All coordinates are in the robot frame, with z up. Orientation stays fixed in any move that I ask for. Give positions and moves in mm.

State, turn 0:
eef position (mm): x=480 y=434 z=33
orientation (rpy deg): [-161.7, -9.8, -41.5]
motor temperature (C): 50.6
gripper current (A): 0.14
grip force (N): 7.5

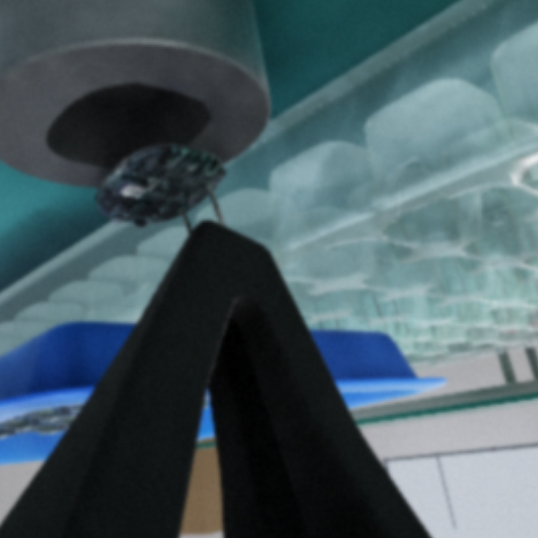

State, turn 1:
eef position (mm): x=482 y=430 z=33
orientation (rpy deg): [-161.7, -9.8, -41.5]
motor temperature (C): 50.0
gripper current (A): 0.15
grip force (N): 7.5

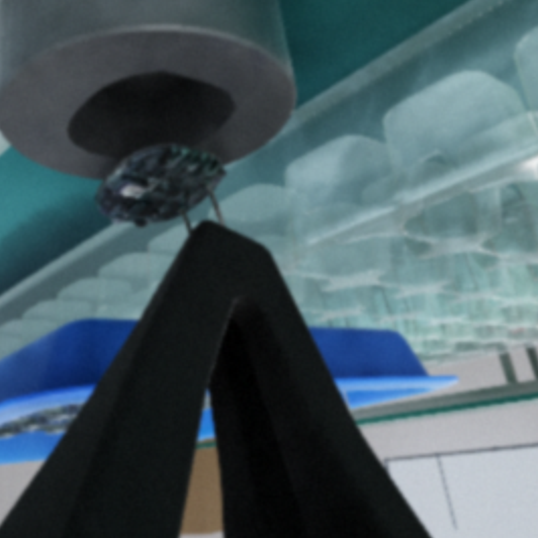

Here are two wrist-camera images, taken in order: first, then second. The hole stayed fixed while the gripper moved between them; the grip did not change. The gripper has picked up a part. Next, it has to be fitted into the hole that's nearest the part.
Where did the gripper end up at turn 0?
x=480 y=434 z=33
